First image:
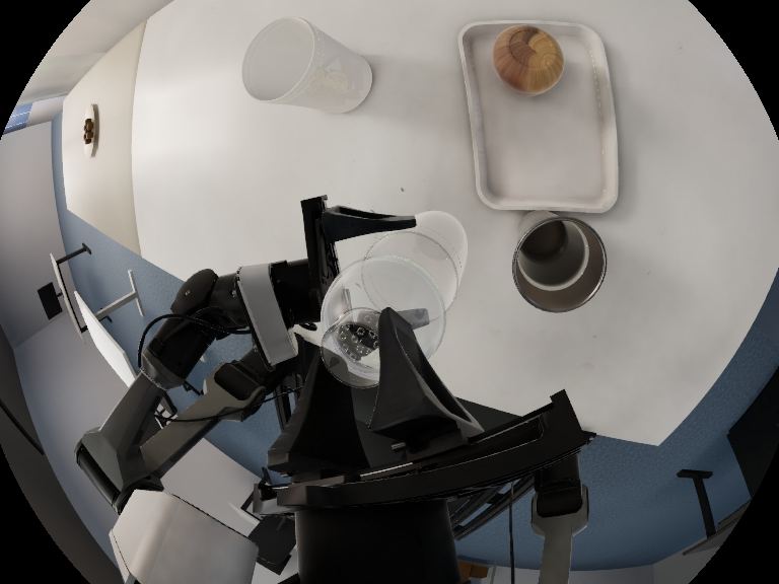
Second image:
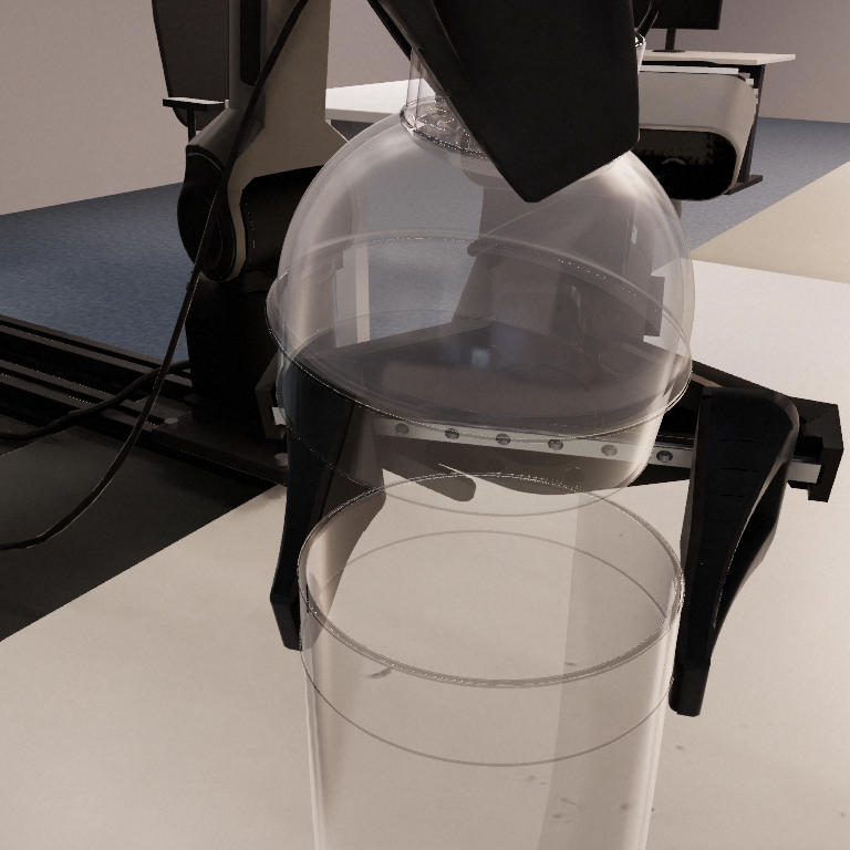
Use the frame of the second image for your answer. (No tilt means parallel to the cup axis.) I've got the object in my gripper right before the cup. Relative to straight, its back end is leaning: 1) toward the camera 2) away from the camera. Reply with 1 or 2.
1
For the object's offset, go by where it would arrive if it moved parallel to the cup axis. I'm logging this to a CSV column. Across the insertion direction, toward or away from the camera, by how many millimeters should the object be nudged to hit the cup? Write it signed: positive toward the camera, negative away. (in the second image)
5.7
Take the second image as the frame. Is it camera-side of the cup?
No.
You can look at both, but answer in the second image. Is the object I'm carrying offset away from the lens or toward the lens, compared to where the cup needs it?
It's offset away from the lens.
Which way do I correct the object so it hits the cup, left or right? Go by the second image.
right
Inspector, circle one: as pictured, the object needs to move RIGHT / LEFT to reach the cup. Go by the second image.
Right
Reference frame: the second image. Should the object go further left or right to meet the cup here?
right
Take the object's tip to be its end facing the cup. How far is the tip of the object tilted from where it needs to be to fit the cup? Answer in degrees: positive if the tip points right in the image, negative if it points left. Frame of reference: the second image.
-7°
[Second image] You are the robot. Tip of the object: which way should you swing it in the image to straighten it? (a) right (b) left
a
